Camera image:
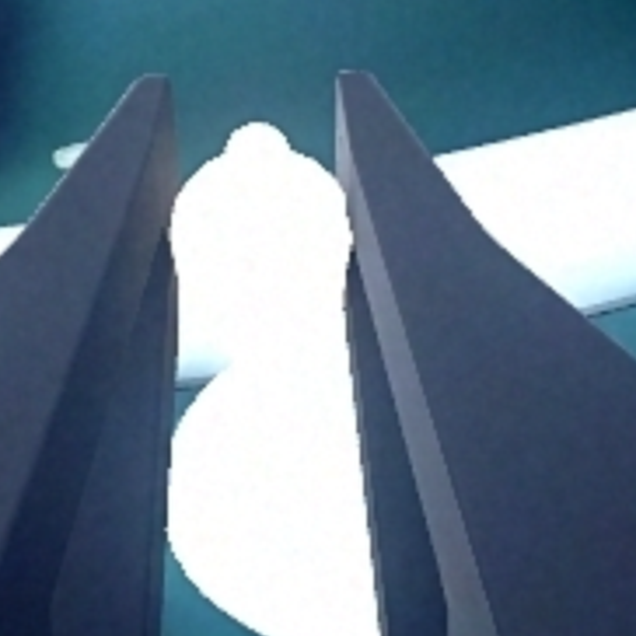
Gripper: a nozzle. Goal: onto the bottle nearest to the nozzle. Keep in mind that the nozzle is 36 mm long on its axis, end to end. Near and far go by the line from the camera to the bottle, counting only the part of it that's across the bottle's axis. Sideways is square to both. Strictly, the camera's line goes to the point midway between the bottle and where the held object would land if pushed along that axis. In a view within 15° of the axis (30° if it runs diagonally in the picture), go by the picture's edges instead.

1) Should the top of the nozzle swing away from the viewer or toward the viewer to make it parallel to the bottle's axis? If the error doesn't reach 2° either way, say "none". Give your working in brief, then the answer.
Leading end at (263, 285)
30 mm back along its center line: (249, 173)
If it were straight, that would be at (181, 125)
The difference has a component of 66.4 px toward the viewer
At about 9.68 px/mm, that's 66.4 / 9.68 = 6.9 mm
Its top leans asin(6.9 / 30) = 13° that way, so its leading end points away from the viewer
=> Away
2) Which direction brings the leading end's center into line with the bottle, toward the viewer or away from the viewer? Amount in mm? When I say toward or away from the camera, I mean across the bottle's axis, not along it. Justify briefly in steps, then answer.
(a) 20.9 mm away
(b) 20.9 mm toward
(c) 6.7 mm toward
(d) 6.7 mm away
Leading end at (263, 285), bottle at (285, 417)
Gap along the axis ≈ 18.3 mm
Pushed straight on, it lands at (299, 352)
Its miss has a component of 51.3 px away from the viewer
Scale that way ≈ 7.64 px/mm
Offset = 51.3 / 7.64 = 6.7 mm
=> c
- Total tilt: 14°
